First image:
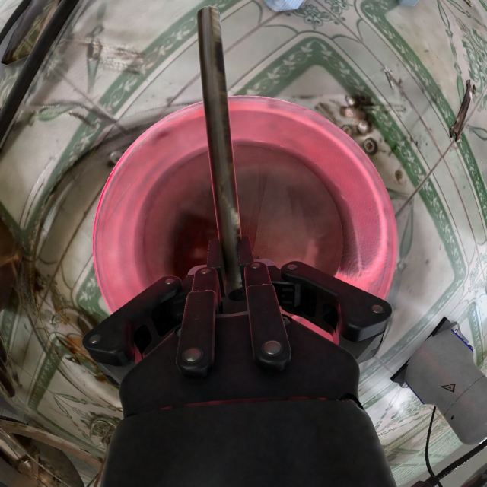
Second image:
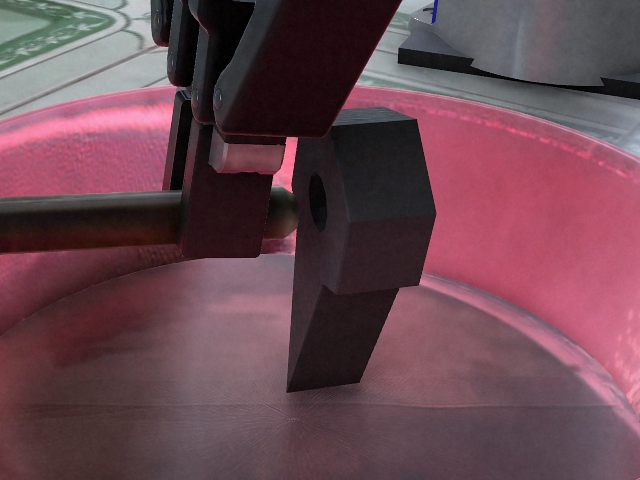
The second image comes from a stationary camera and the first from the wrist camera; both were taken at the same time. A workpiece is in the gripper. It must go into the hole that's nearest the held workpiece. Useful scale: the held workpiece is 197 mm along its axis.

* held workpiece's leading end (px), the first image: (236, 287)
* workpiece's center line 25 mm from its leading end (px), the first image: (232, 255)
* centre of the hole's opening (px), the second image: (317, 202)
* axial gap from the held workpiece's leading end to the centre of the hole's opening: 6.2 mm
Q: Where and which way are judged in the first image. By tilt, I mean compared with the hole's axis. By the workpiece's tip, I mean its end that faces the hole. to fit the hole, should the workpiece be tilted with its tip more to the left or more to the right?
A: left
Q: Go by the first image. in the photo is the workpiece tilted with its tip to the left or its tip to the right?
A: right
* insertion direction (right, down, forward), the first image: [0.07, 0.95, 0.30]
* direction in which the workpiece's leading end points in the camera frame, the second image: [0.94, -0.05, 0.34]
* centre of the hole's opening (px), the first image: (239, 295)
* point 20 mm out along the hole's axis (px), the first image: (237, 270)
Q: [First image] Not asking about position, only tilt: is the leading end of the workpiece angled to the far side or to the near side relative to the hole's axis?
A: far side
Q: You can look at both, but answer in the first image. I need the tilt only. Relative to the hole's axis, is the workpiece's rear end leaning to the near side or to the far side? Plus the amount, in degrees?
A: near side, 3.8 deg
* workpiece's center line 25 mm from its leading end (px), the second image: (211, 216)
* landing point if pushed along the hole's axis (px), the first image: (236, 294)
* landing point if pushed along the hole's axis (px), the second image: (319, 209)
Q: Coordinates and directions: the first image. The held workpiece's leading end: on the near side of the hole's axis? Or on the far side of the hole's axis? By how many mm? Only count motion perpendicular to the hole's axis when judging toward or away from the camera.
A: far side, 1.6 mm
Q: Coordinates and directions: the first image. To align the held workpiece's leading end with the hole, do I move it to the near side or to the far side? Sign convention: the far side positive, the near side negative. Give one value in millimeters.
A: -1.6
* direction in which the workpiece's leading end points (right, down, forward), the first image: [0.09, 0.93, 0.37]
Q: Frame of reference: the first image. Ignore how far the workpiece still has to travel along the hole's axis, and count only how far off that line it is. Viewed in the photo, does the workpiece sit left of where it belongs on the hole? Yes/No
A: Yes
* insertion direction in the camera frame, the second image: [0.95, -0.10, 0.29]
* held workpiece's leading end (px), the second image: (298, 211)
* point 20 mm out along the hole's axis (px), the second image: (249, 208)
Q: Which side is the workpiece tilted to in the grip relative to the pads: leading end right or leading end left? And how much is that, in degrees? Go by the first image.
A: left, 0.1 deg
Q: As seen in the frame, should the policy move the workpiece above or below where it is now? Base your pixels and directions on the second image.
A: Above
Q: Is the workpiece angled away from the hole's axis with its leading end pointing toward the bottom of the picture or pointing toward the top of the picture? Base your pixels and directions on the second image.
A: down
